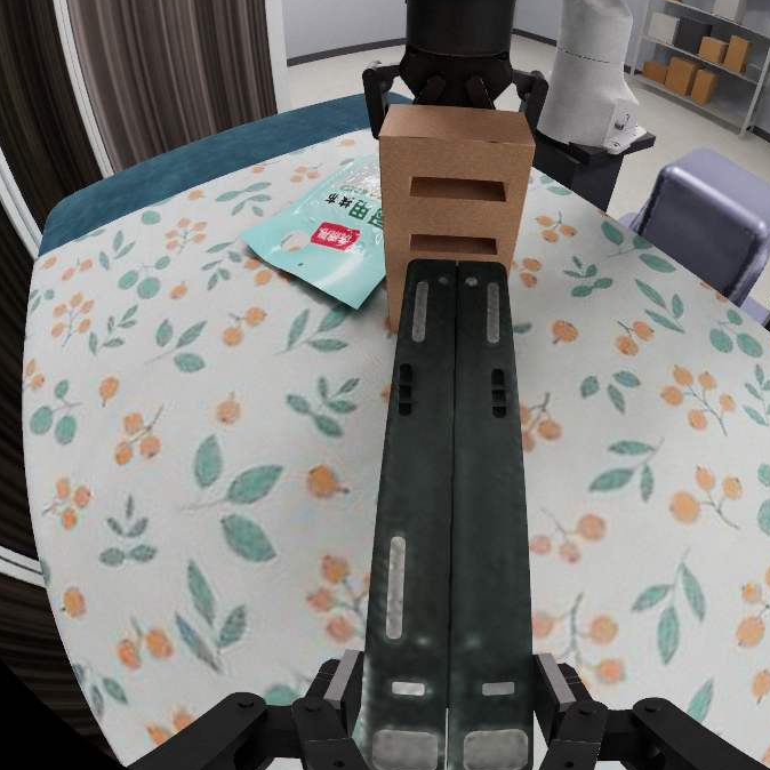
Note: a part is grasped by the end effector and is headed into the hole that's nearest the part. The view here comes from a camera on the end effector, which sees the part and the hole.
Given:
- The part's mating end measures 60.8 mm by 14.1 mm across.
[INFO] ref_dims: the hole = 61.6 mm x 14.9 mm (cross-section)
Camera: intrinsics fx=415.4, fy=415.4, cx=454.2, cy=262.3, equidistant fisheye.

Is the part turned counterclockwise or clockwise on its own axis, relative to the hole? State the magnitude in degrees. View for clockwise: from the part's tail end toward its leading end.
counterclockwise, 1°

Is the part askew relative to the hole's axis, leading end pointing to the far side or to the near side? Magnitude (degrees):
far side, 1°

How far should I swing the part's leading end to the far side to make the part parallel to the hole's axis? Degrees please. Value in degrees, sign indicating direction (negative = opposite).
-1

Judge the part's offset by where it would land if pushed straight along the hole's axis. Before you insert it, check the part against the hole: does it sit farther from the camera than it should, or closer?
Closer

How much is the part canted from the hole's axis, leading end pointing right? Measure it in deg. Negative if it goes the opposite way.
0

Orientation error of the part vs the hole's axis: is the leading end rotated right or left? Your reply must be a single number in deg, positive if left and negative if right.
0

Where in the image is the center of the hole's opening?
(453, 244)

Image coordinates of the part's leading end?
(456, 268)

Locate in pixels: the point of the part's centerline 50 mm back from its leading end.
(455, 329)

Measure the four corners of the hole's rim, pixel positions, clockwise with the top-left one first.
(409, 233), (500, 238), (497, 255), (409, 250)

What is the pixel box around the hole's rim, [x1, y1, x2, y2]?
[409, 233, 500, 255]

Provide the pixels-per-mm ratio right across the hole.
1.5

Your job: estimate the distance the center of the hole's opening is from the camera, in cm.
28.4 cm

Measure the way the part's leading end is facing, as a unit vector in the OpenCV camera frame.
[0.02, -0.67, 0.74]

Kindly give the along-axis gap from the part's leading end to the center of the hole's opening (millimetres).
25.7 mm

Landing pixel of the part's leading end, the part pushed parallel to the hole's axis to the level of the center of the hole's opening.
(456, 242)

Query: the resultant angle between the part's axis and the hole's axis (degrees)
1°
